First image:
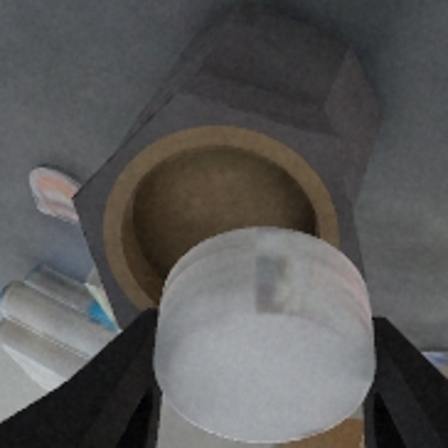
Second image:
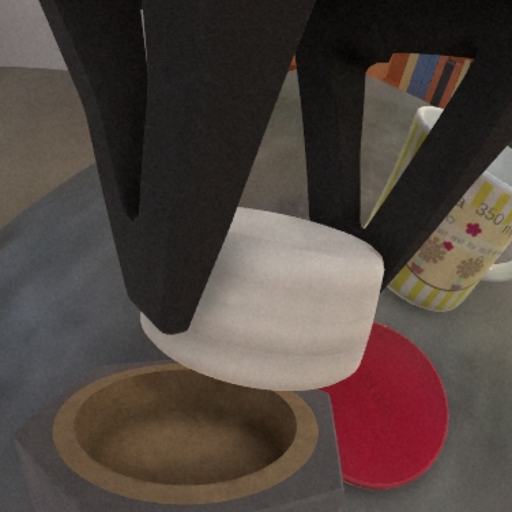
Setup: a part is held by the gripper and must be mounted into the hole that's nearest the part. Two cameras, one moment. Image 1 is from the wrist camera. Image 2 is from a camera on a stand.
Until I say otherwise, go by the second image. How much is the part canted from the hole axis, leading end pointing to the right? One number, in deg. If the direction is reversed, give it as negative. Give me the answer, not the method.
-6

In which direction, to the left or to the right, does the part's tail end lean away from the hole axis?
Right

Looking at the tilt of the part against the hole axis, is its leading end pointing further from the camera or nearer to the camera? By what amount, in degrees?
9° further

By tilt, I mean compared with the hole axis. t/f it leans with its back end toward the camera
true
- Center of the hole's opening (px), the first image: (219,243)
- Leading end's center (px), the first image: (265,309)
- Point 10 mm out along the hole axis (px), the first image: (215,261)
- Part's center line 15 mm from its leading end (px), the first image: (264,362)
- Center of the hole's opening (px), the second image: (185,412)
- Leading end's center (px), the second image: (252,329)
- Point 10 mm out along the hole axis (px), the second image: (185,368)
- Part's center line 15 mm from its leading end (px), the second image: (267,253)
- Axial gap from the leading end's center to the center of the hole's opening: 18 mm
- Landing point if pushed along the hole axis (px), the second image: (246,413)
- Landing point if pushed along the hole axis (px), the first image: (265,270)
